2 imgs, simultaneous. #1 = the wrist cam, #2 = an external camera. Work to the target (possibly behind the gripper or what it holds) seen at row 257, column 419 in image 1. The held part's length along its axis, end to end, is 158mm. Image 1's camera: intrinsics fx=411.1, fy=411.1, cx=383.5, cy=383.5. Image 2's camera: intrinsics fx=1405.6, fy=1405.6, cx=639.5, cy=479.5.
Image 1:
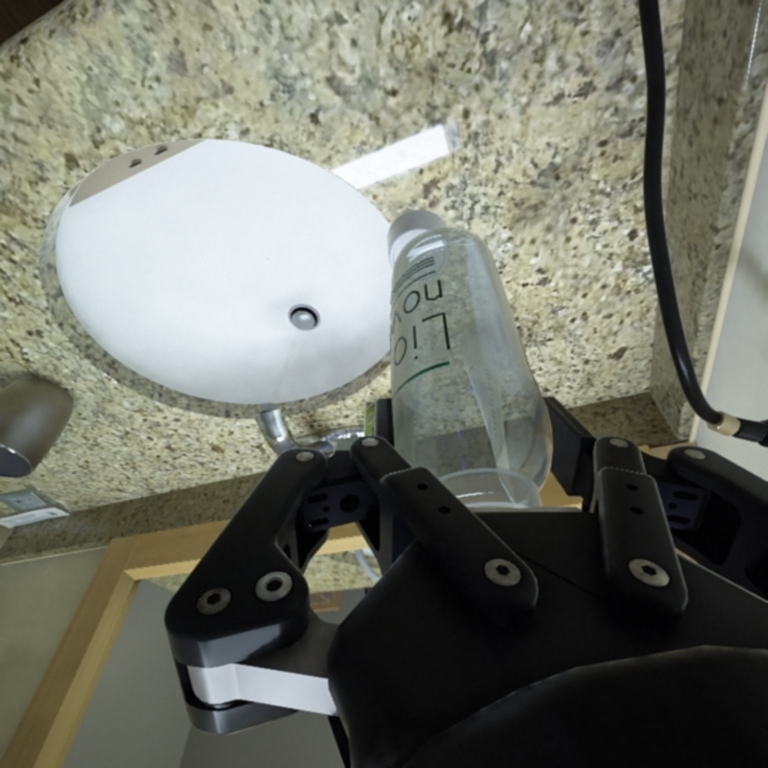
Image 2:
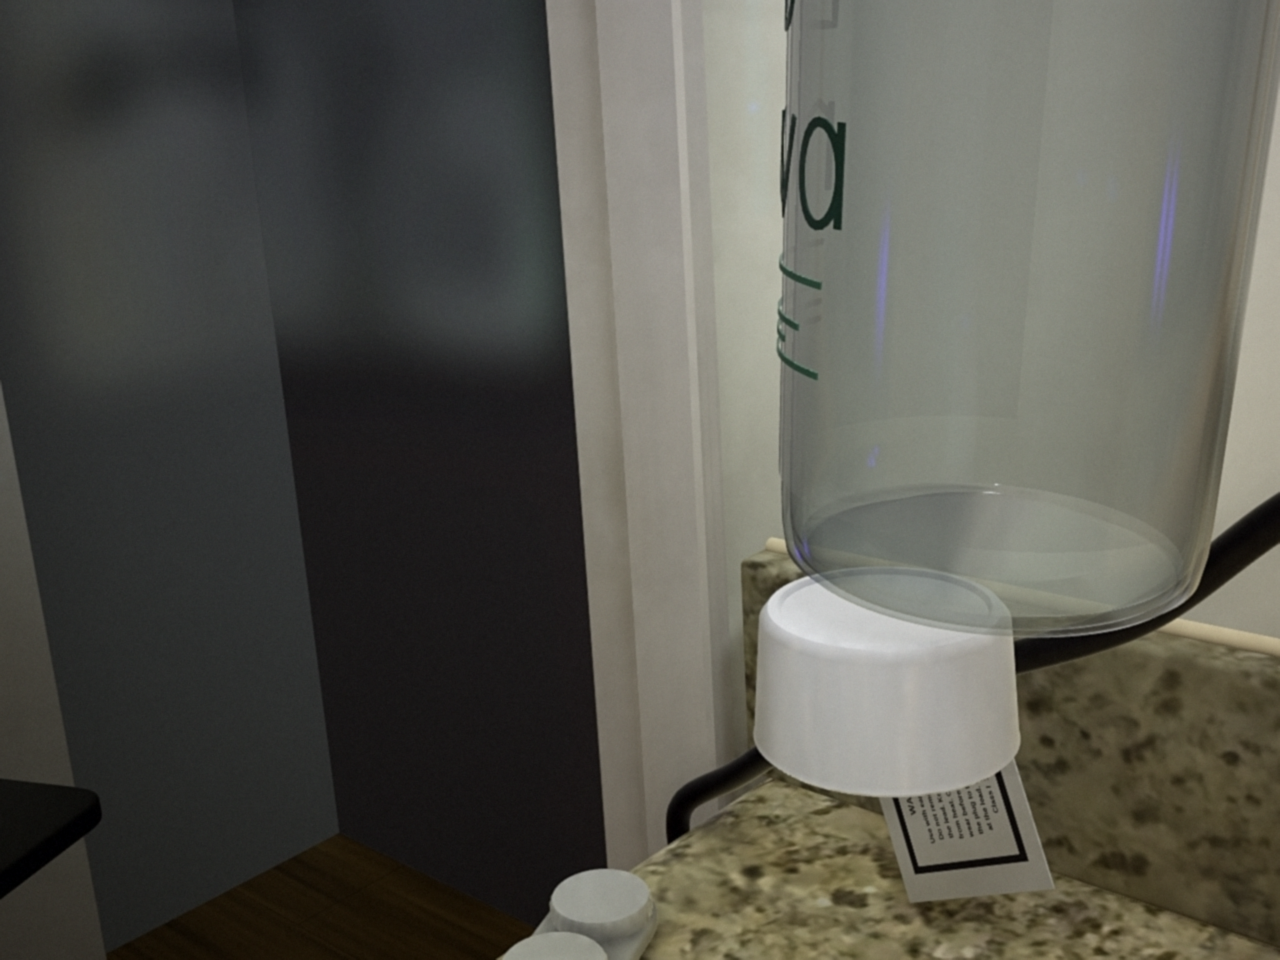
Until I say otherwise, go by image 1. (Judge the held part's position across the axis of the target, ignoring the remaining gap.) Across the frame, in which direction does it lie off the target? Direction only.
right

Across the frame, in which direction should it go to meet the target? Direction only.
left

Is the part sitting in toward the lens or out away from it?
out

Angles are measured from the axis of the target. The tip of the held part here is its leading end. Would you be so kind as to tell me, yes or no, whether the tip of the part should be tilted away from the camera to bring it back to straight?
Yes
